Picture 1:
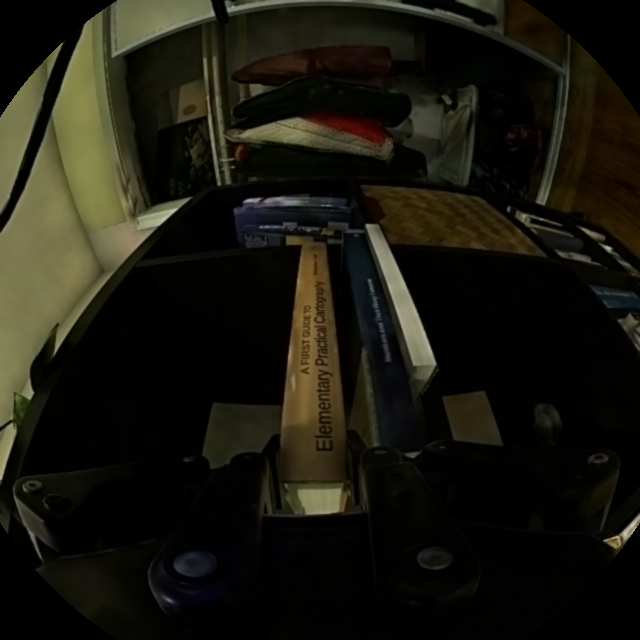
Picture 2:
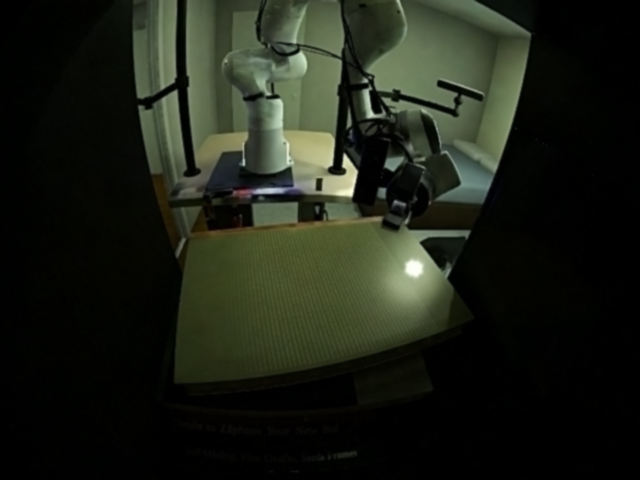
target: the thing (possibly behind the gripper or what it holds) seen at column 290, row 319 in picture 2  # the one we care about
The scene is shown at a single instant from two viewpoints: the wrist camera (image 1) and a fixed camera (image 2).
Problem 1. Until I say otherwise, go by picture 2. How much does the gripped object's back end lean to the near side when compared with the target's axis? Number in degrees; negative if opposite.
0
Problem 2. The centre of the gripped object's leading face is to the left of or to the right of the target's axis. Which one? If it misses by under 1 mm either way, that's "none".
Right
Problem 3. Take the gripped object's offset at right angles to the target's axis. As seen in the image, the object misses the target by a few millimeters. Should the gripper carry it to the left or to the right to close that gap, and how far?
To the left, 24 mm
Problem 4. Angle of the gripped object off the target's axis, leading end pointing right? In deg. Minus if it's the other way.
-1
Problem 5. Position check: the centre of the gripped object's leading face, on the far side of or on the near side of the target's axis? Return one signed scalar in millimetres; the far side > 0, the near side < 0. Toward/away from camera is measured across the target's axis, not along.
19
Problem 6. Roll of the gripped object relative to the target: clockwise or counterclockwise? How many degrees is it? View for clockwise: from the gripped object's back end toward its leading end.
9 deg counterclockwise
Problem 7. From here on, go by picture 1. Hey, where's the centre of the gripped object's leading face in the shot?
x=333, y=378
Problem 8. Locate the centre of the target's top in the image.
x=347, y=364
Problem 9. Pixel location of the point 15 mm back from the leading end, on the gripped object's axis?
x=316, y=379
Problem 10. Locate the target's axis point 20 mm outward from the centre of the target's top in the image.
x=327, y=365
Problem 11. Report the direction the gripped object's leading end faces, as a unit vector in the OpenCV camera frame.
[1.00, -0.04, -0.01]
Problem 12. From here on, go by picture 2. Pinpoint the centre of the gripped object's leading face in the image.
x=317, y=294
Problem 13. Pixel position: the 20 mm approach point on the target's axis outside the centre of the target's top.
x=290, y=306
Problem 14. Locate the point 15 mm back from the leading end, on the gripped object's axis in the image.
x=319, y=284
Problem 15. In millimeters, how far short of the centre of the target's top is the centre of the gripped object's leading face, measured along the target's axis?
16 mm
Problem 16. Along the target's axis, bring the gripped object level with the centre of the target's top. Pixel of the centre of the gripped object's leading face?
x=316, y=304
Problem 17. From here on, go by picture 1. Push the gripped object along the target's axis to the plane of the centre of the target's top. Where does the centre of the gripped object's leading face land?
x=351, y=378
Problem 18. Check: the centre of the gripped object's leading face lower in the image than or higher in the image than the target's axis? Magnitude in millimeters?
13 mm lower
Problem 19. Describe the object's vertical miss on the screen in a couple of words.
Too far down
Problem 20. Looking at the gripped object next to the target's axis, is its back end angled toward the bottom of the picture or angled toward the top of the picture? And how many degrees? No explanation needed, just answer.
1 deg down
